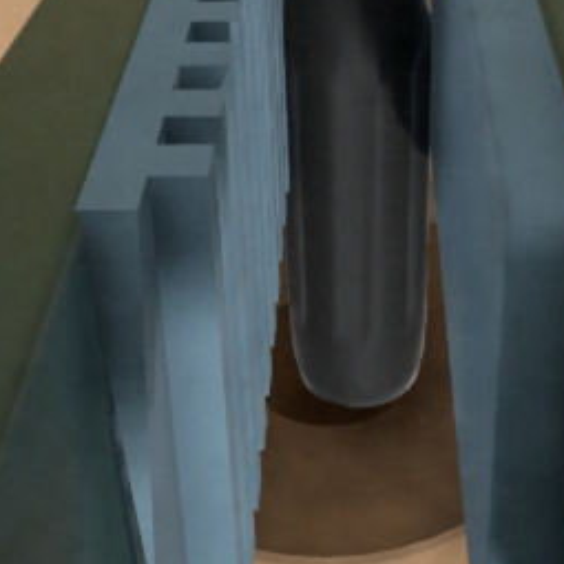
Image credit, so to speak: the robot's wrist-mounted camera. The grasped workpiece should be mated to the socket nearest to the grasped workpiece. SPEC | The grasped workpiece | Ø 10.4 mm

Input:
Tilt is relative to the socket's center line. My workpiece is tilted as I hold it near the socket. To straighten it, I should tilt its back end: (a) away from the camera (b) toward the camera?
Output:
b

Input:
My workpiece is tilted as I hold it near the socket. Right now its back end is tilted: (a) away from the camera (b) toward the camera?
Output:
a

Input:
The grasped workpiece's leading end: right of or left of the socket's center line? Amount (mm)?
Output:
right, 2 mm

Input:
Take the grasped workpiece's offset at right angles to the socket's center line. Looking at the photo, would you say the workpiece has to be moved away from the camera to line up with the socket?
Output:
Yes
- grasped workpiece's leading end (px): (359,374)
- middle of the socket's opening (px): (331,355)
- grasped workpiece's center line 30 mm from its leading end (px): (352,36)
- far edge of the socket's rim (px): (330,293)
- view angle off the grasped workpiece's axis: 46.6°
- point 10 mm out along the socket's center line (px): (328,265)
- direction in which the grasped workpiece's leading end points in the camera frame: [0.02, 0.85, 0.52]
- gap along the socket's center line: 3 mm
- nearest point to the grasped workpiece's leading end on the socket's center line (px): (330,334)
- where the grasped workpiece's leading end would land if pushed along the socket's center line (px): (359,396)
